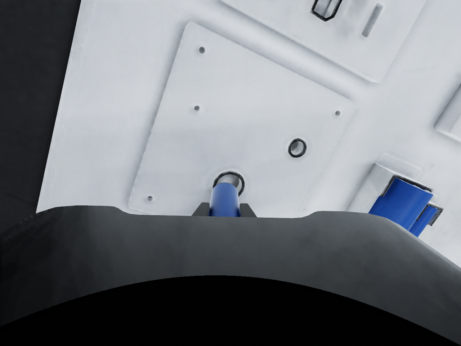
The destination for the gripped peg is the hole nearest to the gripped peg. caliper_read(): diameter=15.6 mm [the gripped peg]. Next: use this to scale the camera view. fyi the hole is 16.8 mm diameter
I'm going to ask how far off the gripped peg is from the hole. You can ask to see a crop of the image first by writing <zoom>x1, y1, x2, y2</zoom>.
<zoom>160, 140, 260, 240</zoom>
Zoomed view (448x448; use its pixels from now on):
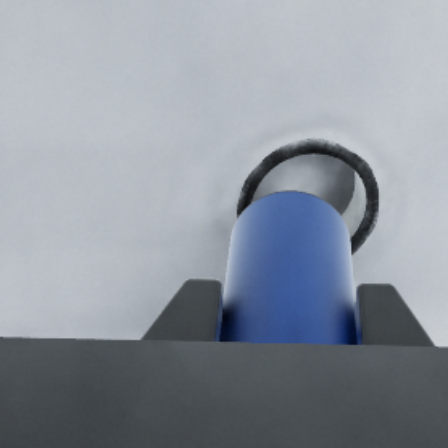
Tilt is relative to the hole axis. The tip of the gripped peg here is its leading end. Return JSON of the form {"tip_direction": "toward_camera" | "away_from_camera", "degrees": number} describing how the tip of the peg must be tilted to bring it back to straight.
{"tip_direction": "toward_camera", "degrees": 5.0}
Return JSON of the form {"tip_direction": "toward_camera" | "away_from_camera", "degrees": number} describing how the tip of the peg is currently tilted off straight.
{"tip_direction": "away_from_camera", "degrees": 5.0}
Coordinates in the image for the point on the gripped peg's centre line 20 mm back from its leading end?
(288, 320)
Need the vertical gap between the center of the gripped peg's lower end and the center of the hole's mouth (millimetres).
14 mm
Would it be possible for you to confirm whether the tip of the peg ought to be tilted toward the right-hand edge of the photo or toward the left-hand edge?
It ought to be tilted toward the left-hand edge.
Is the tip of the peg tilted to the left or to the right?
The tip is tilted to the right.
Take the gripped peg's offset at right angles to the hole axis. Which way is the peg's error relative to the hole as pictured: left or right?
Left
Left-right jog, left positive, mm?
-4 mm
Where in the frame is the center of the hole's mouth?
(309, 208)
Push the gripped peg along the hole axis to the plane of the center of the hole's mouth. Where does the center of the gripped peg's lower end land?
(272, 197)
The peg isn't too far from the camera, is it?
No, it isn't.
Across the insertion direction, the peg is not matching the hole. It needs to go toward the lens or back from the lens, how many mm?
Back from the lens, 4 mm.
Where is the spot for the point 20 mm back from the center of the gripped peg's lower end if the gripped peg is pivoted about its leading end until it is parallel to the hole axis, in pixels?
(320, 322)
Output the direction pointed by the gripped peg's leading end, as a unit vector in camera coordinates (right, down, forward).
[-0.01, -0.37, 0.93]
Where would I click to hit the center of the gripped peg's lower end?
(290, 243)
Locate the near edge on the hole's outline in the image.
(289, 158)
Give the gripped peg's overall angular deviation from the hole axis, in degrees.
10.8 degrees
